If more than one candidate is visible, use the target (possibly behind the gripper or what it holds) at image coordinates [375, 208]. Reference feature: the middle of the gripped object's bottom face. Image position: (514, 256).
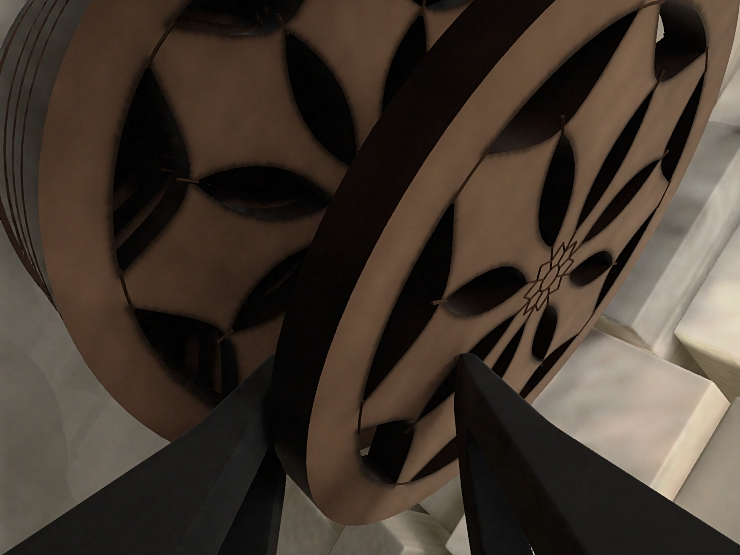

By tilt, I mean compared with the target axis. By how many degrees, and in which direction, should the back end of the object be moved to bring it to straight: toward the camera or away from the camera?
16°, toward the camera
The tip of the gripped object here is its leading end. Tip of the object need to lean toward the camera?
No
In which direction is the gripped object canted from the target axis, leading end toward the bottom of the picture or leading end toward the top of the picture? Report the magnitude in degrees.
9° up
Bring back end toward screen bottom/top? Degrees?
Toward screen top, 9°
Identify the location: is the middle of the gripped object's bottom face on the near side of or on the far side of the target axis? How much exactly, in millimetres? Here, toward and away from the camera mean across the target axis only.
23 mm to the far side
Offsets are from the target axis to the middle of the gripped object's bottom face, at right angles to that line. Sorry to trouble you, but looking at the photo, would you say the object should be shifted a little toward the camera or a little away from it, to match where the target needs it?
toward
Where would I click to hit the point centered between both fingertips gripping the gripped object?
(373, 377)
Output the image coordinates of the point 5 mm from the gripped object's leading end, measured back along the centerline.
(532, 267)
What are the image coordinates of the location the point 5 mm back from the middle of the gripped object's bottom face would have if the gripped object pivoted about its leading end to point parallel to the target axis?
(531, 262)
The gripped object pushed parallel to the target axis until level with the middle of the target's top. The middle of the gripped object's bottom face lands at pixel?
(444, 228)
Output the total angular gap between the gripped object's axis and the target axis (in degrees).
19
